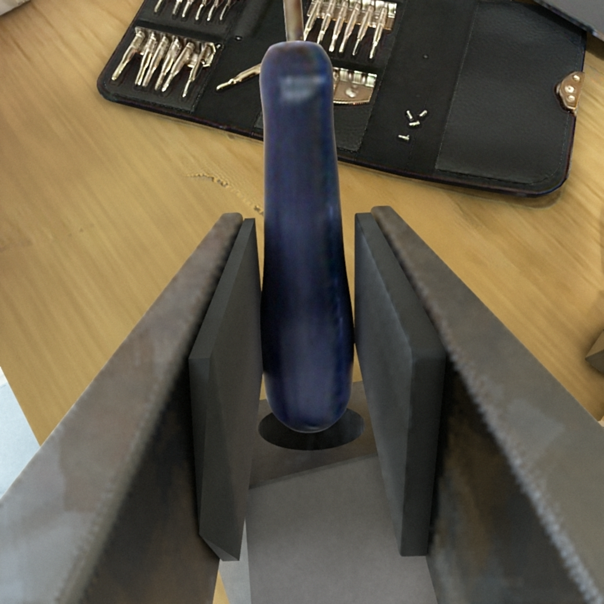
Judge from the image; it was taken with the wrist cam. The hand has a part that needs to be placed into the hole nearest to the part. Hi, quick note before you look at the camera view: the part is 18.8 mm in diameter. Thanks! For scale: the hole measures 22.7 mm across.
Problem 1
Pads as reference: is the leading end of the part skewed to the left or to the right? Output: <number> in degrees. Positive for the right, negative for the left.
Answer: +0.8
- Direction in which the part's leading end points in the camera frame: [0.06, 0.96, 0.26]
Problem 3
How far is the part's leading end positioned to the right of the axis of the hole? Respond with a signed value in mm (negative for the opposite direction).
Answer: -0.3
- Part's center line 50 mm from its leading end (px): [295, 174]
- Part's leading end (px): [310, 422]
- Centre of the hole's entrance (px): [311, 424]
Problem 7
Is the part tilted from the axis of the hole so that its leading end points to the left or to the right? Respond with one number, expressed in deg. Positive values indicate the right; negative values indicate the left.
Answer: +0.9
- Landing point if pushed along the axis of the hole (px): [310, 428]
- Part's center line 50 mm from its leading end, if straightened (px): [300, 175]
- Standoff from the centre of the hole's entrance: 1.2 mm
